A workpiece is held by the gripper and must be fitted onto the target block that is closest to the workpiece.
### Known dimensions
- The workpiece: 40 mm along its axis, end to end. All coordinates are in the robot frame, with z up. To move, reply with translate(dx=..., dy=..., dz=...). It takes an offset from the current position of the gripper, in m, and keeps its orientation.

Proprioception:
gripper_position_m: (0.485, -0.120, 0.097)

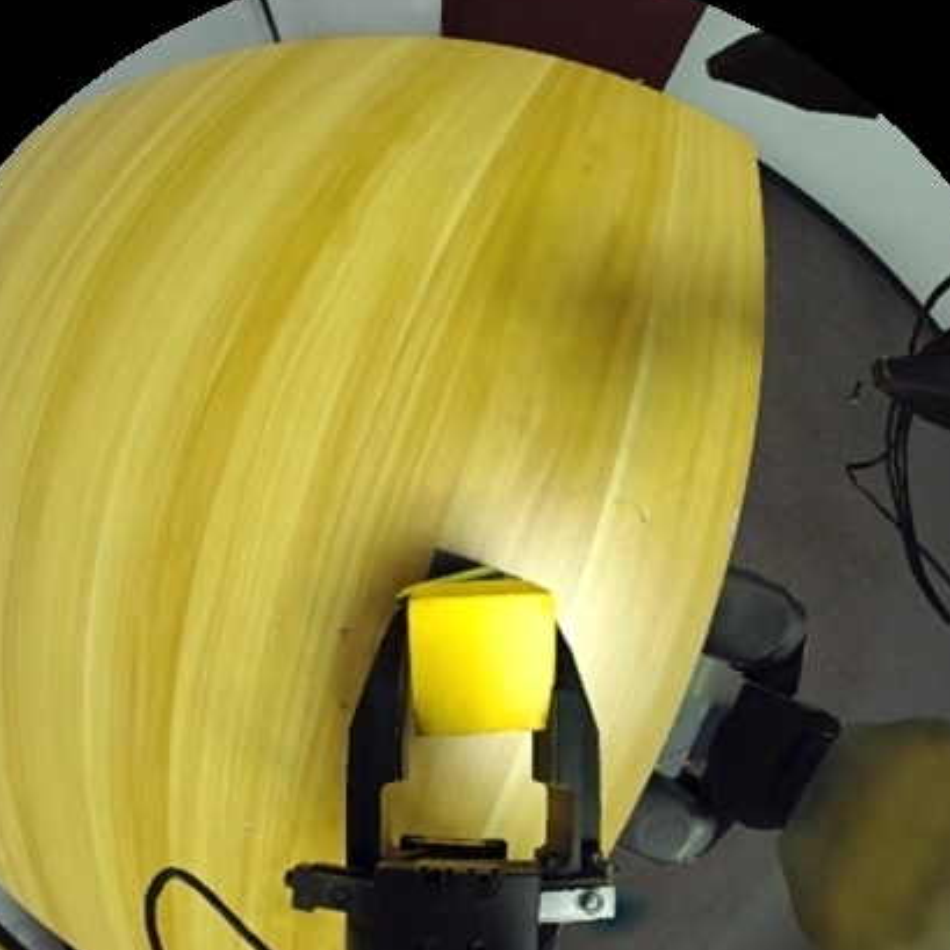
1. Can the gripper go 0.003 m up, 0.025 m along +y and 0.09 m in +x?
translate(dx=0.090, dy=0.025, dz=0.003)
